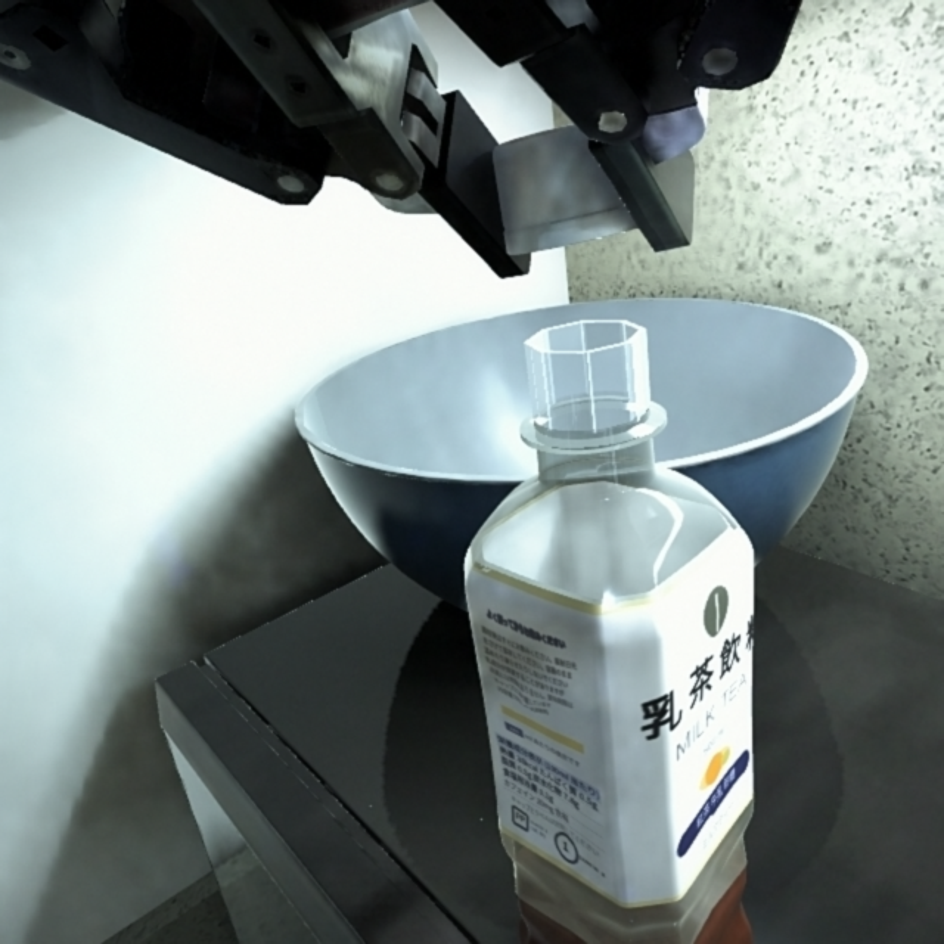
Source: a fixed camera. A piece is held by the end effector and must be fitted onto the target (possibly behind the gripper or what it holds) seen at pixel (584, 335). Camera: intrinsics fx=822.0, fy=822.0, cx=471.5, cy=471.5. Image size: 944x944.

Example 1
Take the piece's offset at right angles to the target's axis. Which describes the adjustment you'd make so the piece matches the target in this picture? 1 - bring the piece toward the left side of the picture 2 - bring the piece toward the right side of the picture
1
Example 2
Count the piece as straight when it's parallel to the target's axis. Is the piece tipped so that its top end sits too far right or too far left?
left
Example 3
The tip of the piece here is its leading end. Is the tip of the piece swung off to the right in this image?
Yes.
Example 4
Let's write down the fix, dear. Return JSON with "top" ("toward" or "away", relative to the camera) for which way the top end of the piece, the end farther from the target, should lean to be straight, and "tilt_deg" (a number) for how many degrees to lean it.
{"top": "toward", "tilt_deg": 5.1}
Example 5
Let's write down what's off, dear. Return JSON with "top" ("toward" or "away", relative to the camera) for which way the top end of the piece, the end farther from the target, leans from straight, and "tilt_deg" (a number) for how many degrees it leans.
{"top": "away", "tilt_deg": 5.1}
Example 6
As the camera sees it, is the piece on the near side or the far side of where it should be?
the far side
